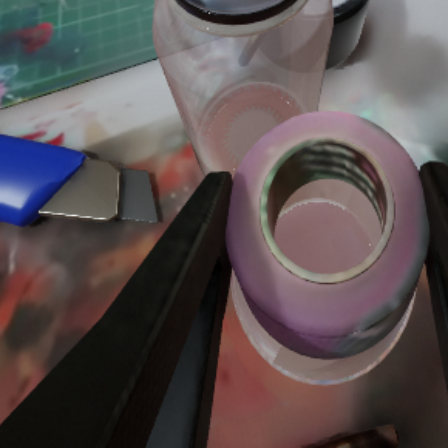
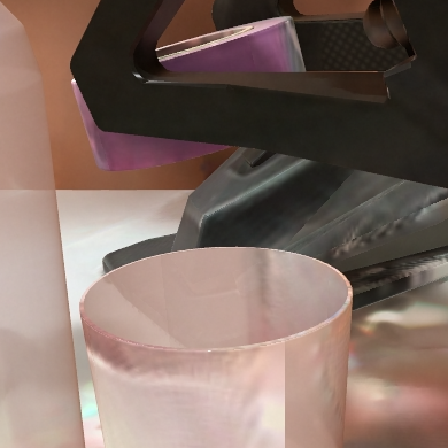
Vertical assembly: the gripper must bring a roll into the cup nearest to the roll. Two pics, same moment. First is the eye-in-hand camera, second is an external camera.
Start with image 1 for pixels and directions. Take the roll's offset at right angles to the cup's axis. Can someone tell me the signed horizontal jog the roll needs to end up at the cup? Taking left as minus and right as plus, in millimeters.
+0.9 mm
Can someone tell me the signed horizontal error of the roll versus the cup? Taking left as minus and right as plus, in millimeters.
-0.9 mm
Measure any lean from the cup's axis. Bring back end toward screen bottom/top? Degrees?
Toward screen bottom, 12°
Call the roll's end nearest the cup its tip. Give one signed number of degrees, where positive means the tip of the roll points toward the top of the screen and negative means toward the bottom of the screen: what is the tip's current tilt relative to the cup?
-12
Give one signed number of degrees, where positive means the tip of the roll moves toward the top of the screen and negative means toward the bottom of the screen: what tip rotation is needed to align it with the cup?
12
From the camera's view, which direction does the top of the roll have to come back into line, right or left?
Right
